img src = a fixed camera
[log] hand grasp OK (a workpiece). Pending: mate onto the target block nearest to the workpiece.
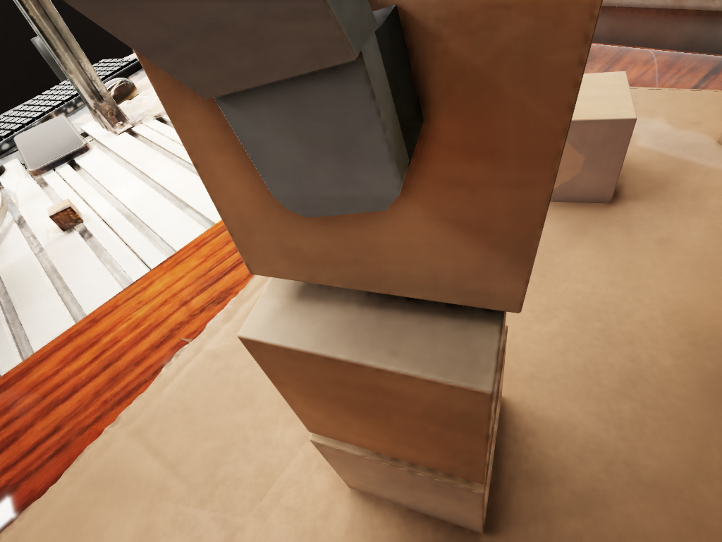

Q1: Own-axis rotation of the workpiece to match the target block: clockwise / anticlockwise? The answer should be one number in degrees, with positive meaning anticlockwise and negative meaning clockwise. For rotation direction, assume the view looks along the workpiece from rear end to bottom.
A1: -2
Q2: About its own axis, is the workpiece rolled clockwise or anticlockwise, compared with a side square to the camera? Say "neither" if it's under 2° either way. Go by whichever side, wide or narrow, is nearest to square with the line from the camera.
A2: Clockwise
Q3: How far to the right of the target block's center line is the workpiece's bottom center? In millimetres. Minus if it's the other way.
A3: 6.1
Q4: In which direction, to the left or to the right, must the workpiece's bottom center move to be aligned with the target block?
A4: Left
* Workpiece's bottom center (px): [401, 207]
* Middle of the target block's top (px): [386, 261]
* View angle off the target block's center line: 44°
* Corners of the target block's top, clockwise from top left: [325, 185], [521, 193], [494, 394], [232, 338]
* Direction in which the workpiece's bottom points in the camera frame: [0.14, 0.66, 0.74]
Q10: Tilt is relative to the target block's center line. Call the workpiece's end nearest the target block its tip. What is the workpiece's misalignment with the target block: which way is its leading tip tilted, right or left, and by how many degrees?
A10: Left, 3 degrees
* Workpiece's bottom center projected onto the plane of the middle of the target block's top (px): [404, 226]
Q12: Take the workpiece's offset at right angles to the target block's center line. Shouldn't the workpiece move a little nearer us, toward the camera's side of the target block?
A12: Yes
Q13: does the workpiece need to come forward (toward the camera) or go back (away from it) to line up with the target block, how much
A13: forward, 11.8 mm
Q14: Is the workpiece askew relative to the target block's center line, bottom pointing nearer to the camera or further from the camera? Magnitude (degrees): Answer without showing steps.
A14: 1° further
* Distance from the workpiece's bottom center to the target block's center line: 13.3 mm
